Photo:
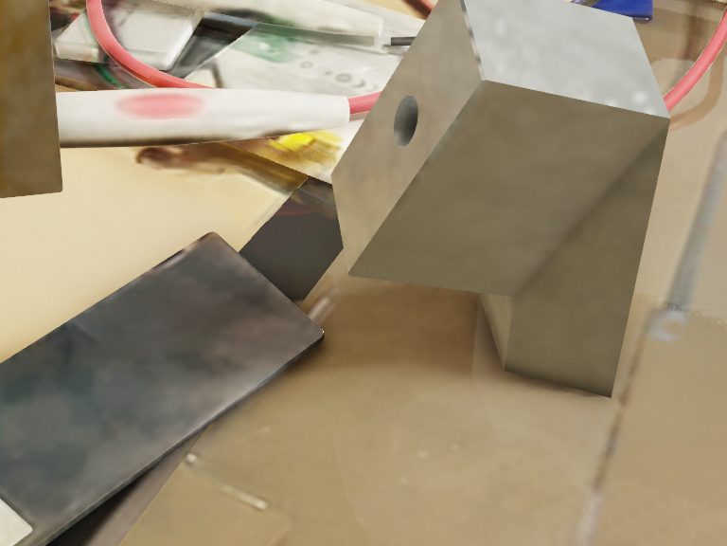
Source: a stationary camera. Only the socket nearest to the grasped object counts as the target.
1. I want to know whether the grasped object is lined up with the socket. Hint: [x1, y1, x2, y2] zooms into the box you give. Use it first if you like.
[190, 0, 460, 270]
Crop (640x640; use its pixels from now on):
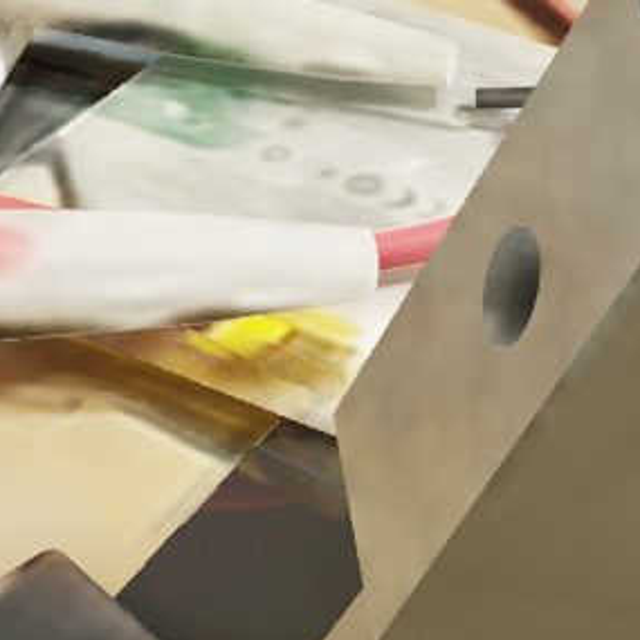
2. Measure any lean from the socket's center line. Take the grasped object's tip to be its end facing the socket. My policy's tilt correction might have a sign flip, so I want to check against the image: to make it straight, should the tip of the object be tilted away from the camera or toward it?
The tip should be tilted away from the camera.
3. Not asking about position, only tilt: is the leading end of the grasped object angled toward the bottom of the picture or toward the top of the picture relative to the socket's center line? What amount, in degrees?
11.9° up
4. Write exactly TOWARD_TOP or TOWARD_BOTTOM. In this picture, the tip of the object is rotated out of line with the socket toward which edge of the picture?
TOWARD_TOP
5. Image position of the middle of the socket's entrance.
[510, 286]
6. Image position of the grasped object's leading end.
[367, 263]
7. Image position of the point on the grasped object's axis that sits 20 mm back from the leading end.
[137, 270]
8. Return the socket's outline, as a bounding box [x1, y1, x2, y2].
[482, 223, 540, 348]
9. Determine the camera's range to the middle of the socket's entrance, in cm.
26.3 cm
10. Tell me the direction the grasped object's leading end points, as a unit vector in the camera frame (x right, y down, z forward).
[0.95, -0.07, 0.31]
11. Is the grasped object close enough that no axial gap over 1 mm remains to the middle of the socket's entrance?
no
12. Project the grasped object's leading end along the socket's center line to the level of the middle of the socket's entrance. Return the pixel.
[511, 290]
